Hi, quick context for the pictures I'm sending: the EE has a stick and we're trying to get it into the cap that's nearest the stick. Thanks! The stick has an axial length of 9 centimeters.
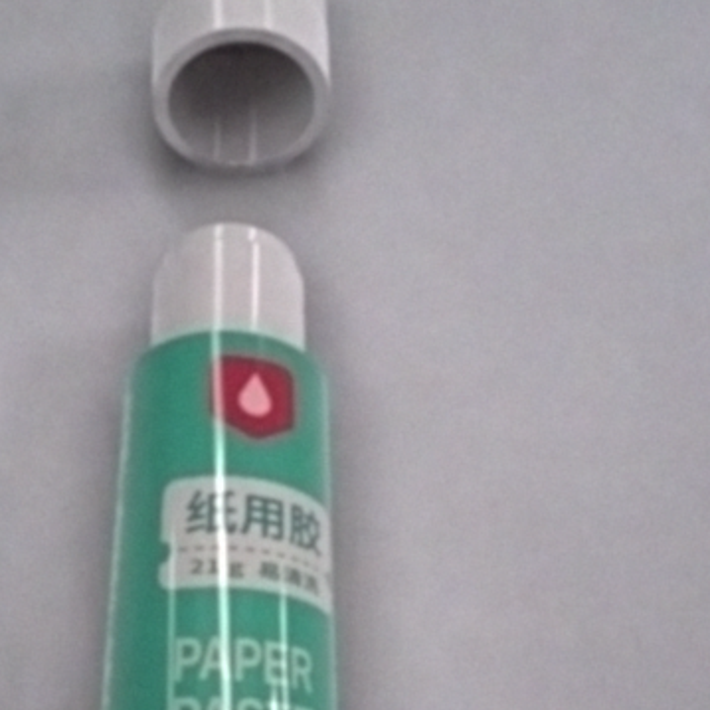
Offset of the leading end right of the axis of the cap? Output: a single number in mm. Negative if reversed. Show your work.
Leading end at x=229, y=270, cap at x=241, y=106
Gap along the axis ≈ 26.9 mm
Pushed straight in, it lands at x=228, y=120
Its miss has a component of 13.3 px left
Scale that way ≈ 6.99 px/mm
Offset = 13.3 / 6.99 = 1.9 mm
Answer: -1.9
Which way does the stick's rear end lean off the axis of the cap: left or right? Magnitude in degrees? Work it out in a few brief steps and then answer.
Leading end at x=229, y=270
50 mm back along its center line: x=221, y=625
If it were straight, that would be at x=232, y=628
The difference has a component of 10.8 px left
At about 8.94 px/mm, that's 10.8 / 8.94 = 1.2 mm
Its rear end leans asin(1.2 / 50) = 1° that way, so its leading end points right
Answer: 1° left
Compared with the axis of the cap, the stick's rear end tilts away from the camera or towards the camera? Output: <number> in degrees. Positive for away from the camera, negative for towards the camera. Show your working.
If it were straight, the stick would be seen about 50° from end-on
It's seen about 49° from end-on
Its rear end leans 50 - 49 = 1° towards the camera, so its leading end points away from the camera
Answer: -1
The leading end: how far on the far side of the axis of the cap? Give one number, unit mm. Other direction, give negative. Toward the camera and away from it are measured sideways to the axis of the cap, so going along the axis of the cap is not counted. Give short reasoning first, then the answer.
Leading end at x=229, y=270, cap at x=241, y=106
Gap along the axis ≈ 26.9 mm
Pushed straight in, it lands at x=228, y=120
Its miss has a component of 13.7 px away from the camera
Scale that way ≈ 5.72 px/mm
Offset = 13.7 / 5.72 = 2.4 mm
Answer: 2.4
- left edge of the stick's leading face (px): x=163, y=270
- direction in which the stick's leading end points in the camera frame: [0.02, -0.91, 0.41]
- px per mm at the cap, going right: 7.1
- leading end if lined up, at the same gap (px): x=243, y=258
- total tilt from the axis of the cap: 2°
